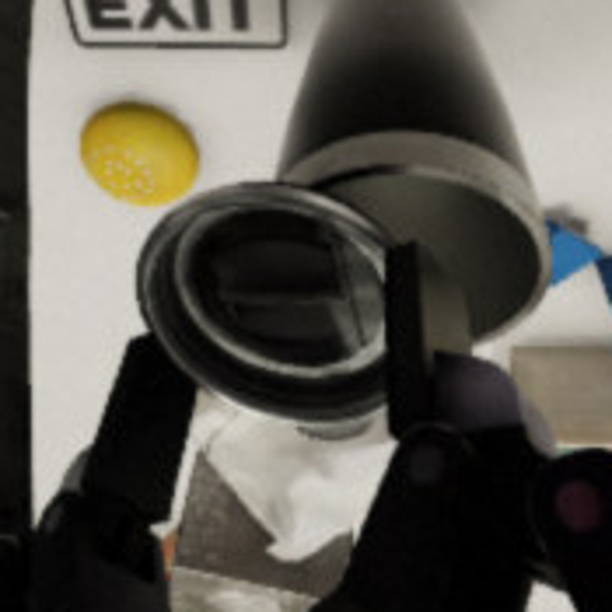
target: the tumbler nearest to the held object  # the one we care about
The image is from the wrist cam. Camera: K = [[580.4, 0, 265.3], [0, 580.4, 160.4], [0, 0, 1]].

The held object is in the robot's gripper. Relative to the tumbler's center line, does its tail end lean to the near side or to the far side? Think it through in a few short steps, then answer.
Leading end at (286, 289)
10 mm back along its center line: (276, 317)
If it were straight, that would be at (281, 323)
The difference has a component of 4.4 px to the near side
At about 2.58 px/mm, that's 4.4 / 2.58 = 1.7 mm
Its tail end leans asin(1.7 / 10) = 10° that way, so its leading end points to the far side
=> Near side
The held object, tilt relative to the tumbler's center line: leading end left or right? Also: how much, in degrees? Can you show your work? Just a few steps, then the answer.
Leading end at (286, 289)
10 mm back along its center line: (276, 317)
If it were straight, that would be at (281, 323)
The difference has a component of 4.8 px left
At about 4.27 px/mm, that's 4.8 / 4.27 = 1.1 mm
Its tail end leans asin(1.1 / 10) = 6° that way, so its leading end points right
=> Right, 6 deg
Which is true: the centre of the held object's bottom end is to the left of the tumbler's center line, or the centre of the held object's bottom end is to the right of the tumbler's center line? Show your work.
Leading end at (286, 289), tumbler at (398, 274)
Gap along the axis ≈ 7.2 mm
Pushed straight in, it lands at (290, 267)
Its miss has a component of 108.7 px left
Scale that way ≈ 4.0 px/mm
Offset = 108.7 / 4.0 = 27.2 mm
=> Left
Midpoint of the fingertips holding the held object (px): (282, 291)
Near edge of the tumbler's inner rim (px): (414, 174)
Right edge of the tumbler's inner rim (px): (537, 286)
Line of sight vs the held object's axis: 44 deg
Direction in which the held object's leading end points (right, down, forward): [0.27, -0.47, 0.84]
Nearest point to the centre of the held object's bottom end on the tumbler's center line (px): (399, 297)
